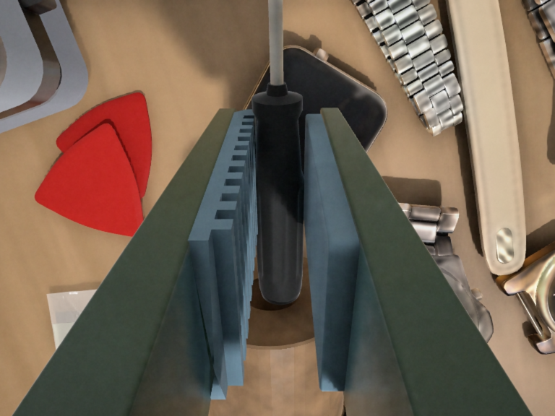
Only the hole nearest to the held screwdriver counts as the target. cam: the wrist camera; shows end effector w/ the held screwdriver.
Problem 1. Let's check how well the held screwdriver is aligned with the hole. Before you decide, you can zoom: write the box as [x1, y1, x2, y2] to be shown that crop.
[180, 116, 480, 416]
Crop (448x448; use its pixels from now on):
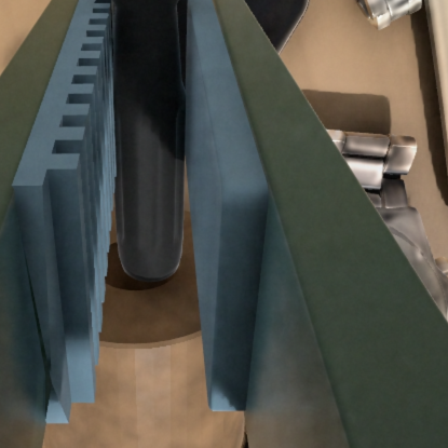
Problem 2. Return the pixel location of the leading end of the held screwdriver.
[150, 265]
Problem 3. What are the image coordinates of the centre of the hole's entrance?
[137, 262]
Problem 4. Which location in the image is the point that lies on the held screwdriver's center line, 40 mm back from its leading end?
[145, 31]
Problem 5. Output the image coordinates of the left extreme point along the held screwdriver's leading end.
[121, 266]
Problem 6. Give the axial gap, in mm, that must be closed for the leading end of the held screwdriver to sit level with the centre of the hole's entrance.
3 mm
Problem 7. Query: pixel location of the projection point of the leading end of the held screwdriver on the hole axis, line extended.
[136, 250]
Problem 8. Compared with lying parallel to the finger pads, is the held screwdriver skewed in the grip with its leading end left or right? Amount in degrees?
Right, 1°
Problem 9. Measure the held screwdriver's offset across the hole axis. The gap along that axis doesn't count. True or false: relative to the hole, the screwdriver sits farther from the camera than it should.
False
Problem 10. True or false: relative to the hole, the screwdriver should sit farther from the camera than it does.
True
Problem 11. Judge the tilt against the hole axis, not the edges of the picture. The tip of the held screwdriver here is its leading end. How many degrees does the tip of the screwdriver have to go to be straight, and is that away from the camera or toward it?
7°, toward the camera
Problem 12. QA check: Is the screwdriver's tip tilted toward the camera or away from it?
The tip is tilted 7° away from the camera.
